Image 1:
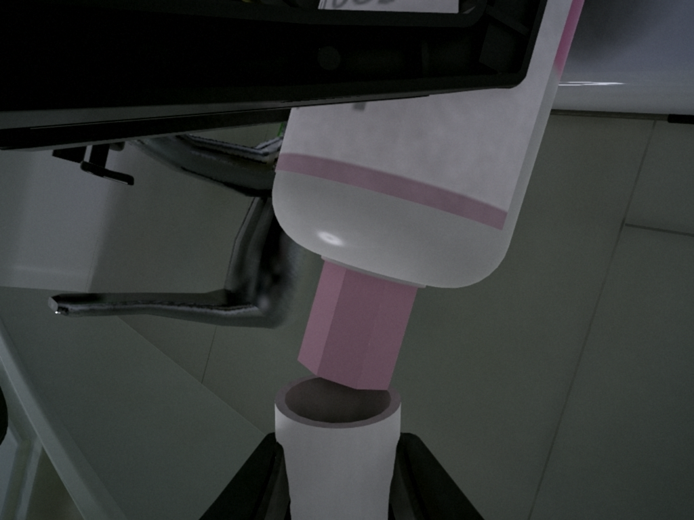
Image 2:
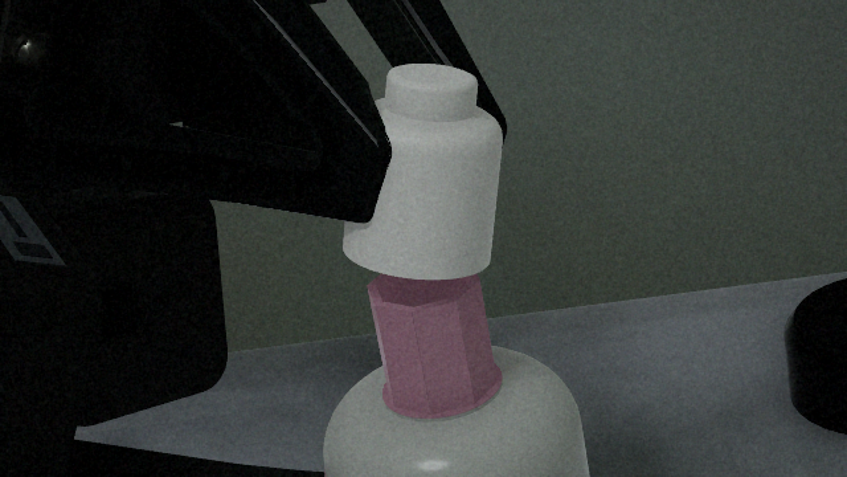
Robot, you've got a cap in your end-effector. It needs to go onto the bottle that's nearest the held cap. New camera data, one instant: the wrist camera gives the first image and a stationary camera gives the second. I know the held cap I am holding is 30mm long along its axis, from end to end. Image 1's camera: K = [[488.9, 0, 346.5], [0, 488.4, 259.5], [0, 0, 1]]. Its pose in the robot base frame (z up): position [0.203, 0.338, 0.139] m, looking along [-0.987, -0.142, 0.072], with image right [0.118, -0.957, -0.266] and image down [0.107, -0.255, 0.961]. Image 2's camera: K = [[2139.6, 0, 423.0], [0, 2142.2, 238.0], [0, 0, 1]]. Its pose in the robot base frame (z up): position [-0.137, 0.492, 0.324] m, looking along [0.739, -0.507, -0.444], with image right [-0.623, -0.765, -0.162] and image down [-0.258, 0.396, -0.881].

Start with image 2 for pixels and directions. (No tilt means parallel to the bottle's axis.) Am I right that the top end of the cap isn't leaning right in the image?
No
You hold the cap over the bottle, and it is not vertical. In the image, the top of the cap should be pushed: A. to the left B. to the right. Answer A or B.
A
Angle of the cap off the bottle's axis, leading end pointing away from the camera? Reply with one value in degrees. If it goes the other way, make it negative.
-6
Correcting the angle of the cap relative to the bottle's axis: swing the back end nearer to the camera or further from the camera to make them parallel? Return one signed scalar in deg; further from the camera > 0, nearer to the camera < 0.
-6
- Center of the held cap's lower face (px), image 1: [338, 396]
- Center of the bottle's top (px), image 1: [345, 370]
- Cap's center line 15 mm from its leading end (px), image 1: [337, 469]
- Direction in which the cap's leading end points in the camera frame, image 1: [0.01, -0.99, -0.17]
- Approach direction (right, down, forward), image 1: [0.27, -0.96, -0.07]
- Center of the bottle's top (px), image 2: [422, 281]
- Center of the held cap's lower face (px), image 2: [416, 252]
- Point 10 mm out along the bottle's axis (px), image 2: [412, 226]
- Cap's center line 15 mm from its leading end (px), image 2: [424, 163]
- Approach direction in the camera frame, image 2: [0.16, 0.88, 0.44]
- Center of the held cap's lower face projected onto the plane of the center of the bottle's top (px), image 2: [421, 281]
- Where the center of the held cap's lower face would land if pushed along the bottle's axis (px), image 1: [345, 370]
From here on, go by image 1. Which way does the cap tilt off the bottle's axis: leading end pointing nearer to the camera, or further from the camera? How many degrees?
7 deg nearer
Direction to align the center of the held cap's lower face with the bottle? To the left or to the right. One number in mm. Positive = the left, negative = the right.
0
